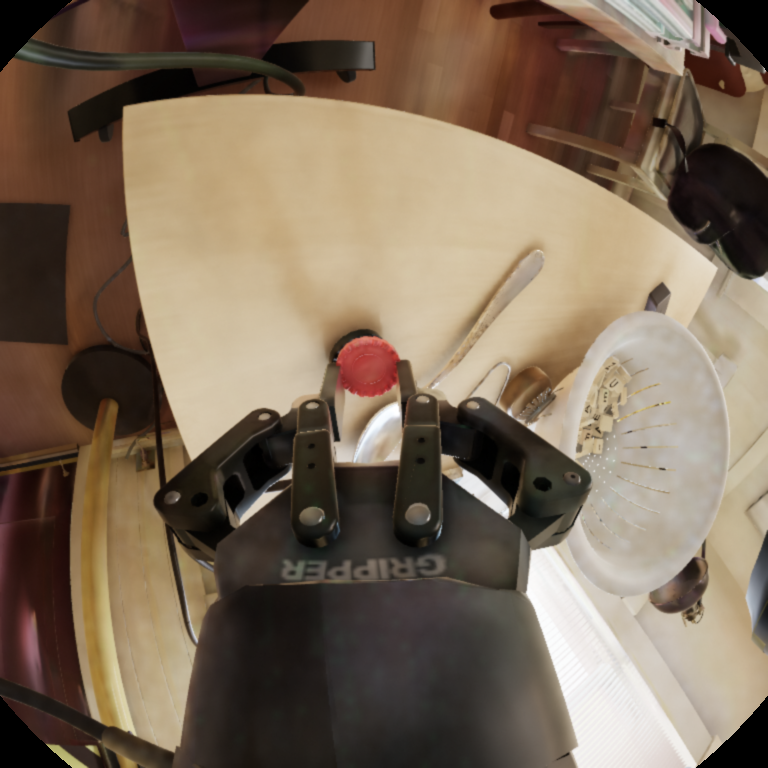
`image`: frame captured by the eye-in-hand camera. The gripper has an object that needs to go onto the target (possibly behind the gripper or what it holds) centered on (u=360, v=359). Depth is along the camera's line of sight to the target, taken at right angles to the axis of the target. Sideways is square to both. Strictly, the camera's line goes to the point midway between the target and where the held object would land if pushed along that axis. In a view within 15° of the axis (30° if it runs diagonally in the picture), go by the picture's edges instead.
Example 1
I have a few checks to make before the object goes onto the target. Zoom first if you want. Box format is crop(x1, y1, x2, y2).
crop(300, 300, 420, 420)
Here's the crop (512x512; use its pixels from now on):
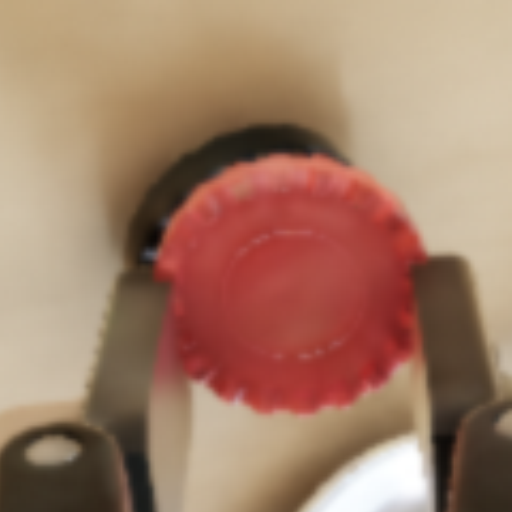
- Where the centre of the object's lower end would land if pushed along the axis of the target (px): [261, 232]
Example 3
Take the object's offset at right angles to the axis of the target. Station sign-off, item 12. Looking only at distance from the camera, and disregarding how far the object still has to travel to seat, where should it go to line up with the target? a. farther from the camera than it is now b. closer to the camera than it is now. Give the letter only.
a
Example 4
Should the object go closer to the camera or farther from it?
Farther
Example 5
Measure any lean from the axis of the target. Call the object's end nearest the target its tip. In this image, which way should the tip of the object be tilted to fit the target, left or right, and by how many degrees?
Left, 14 degrees
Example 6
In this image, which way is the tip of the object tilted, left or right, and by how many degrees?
Right, 14 degrees
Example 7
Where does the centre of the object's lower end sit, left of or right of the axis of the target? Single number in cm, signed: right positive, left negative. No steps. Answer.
+0.17
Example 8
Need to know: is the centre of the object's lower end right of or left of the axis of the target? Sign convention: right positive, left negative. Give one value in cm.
+0.17
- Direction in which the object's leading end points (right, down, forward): [-0.06, -0.50, 0.87]
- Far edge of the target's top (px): [307, 327]
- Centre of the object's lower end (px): [292, 278]
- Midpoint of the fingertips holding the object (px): [296, 330]
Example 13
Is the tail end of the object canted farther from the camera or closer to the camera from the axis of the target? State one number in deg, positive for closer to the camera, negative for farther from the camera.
+24
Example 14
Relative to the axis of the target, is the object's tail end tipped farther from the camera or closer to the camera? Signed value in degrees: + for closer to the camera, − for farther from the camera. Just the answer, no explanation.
+24
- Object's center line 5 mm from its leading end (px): [292, 298]
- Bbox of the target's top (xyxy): [136, 148, 376, 354]
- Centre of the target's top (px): [259, 255]
